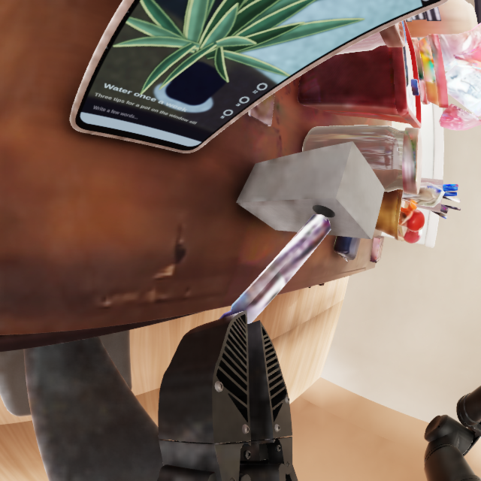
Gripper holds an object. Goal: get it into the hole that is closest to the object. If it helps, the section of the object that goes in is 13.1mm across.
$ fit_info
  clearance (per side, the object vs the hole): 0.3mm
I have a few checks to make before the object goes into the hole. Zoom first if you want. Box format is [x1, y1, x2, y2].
[240, 170, 380, 310]
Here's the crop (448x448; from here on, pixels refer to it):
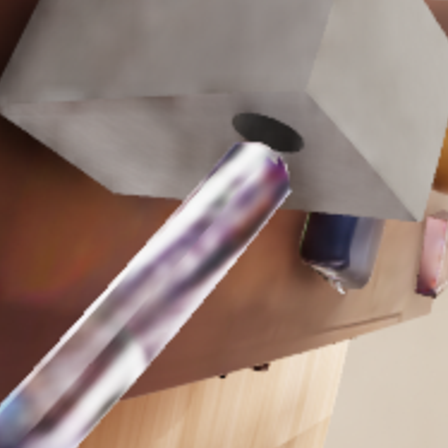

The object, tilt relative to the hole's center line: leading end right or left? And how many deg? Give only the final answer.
18° right

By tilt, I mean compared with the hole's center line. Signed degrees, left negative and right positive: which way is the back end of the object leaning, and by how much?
-18°

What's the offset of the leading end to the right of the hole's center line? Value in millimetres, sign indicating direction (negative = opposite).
+1.8

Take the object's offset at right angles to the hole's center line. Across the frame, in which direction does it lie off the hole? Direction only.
right

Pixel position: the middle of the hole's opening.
[267, 133]

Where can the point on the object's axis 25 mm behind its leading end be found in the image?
[179, 265]

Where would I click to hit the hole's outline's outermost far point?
[262, 147]

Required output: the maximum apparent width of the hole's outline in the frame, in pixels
77

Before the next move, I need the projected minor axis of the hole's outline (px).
31

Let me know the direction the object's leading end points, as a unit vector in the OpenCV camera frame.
[0.67, -0.73, 0.10]

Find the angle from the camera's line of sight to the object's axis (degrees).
68

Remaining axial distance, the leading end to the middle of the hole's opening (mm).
4.3 mm

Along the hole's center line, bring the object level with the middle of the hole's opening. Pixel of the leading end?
[276, 137]
